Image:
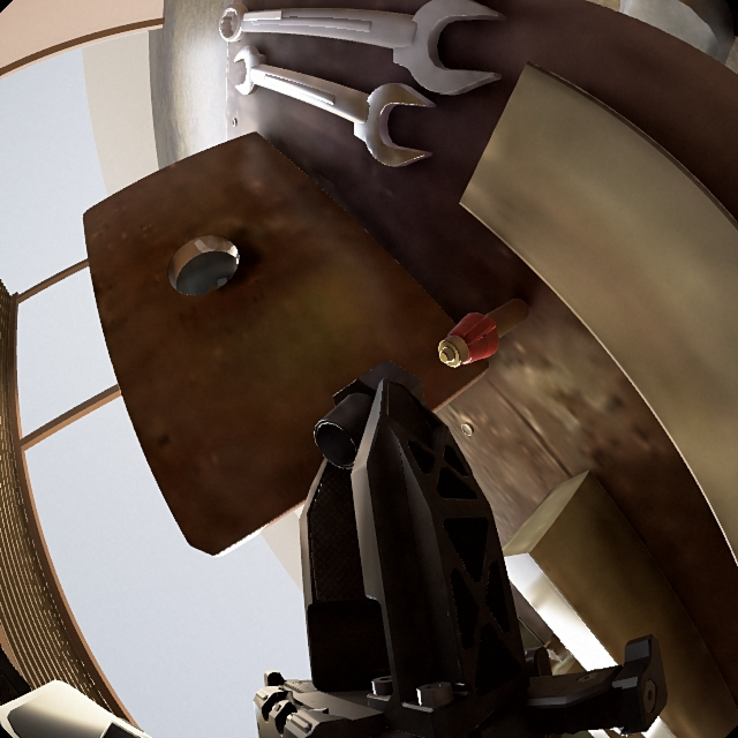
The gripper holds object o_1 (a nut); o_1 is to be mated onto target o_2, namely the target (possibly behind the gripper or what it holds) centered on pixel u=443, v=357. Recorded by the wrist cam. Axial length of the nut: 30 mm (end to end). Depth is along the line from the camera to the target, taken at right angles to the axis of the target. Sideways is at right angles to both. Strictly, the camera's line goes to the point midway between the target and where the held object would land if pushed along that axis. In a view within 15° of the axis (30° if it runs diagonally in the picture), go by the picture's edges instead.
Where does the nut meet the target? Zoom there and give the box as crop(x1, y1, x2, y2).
crop(310, 300, 490, 480)
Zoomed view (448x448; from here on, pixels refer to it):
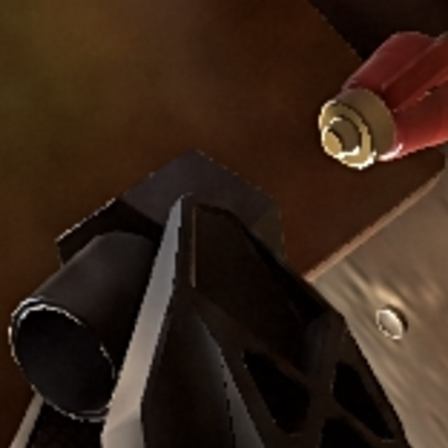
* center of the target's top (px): [332, 143]
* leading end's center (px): [208, 239]
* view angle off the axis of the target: 51°
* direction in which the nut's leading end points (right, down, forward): [0.55, -0.37, 0.75]
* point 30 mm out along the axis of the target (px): [170, 243]
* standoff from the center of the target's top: 25.0 mm
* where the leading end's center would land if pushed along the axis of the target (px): [338, 156]
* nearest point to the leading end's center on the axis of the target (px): [200, 225]
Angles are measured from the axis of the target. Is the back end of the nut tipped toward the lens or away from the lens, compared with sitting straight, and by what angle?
Toward the lens, 21°
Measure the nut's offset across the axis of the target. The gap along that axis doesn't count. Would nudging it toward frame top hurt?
No
